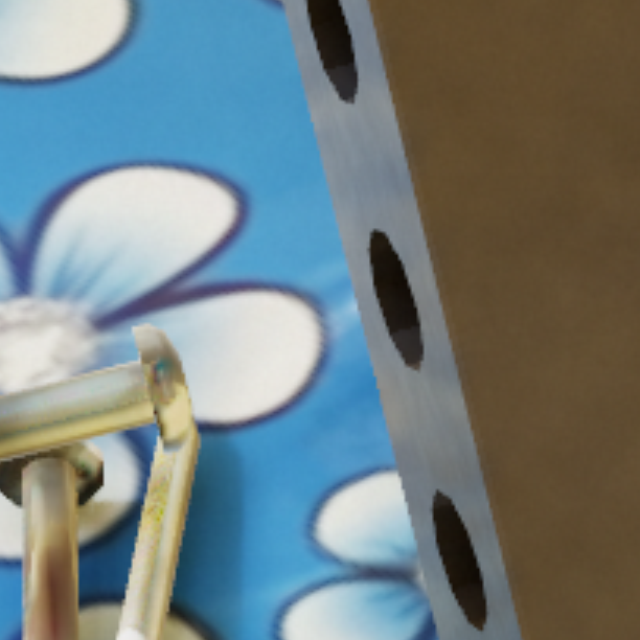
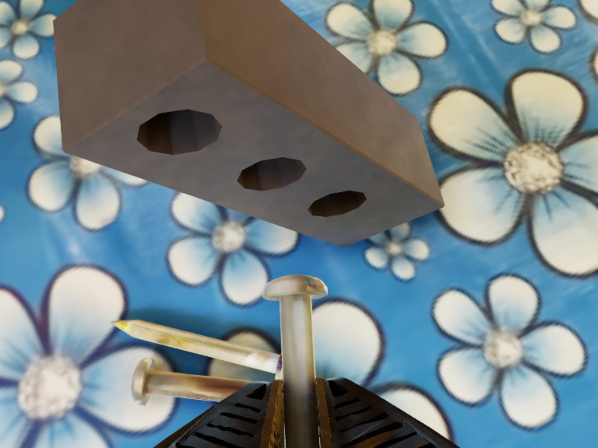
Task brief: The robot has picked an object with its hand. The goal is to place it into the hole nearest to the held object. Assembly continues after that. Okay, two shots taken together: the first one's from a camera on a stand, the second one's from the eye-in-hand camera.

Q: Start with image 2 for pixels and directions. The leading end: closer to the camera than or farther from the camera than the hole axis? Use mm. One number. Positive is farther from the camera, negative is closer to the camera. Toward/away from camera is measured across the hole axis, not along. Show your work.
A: Image 2: leading end at (294, 277), hole at (272, 174)
Image 1: leading end at (186, 381), hole at (395, 300)
Let g be the gap along the axis, d the offset away from image 2's camera, and s the offset to the right in image 2
s ≈ 0.1 mm
In image 2 it looks 18.8 mm out along the axis: 0.9 g + 0.44 d = 18.8
In image 1 it looks 1.6 mm across the axis (down is positive): 0.73 d + 0.68 s = 1.6
Solving: g = 19.9 mm, d = 2.1 mm
=> 2.1
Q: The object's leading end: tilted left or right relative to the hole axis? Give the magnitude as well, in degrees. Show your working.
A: Leading end at (294, 277)
20 mm back along its center line: (300, 392)
If it were straight, that would be at (317, 389)
The difference has a component of 18.2 px left
At about 5.92 px/mm, that's 18.2 / 5.92 = 3.1 mm
Its back end leans asin(3.1 / 20) = 9° that way, so its leading end points right
=> Right, 9°
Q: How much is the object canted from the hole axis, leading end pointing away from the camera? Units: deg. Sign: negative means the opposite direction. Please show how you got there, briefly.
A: Leading end at (294, 277)
20 mm back along its center line: (300, 392)
If it were straight, that would be at (317, 389)
The difference has a component of 1.2 px farther from the camera
At about 0.66 px/mm, that's 1.2 / 0.66 = 1.8 mm
Its back end leans asin(1.8 / 20) = 5° that way, so its leading end points closer to the camera
=> -5
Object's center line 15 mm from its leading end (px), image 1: (20, 423)
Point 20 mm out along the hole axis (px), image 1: (182, 363)
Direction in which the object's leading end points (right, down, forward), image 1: [0.97, -0.25, 0.00]
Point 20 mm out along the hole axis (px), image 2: (293, 274)
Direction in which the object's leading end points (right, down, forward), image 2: [-0.05, -0.96, 0.28]
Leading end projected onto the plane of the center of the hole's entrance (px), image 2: (273, 179)
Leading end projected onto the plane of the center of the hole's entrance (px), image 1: (397, 318)
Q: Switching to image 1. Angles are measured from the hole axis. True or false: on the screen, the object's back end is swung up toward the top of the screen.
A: True
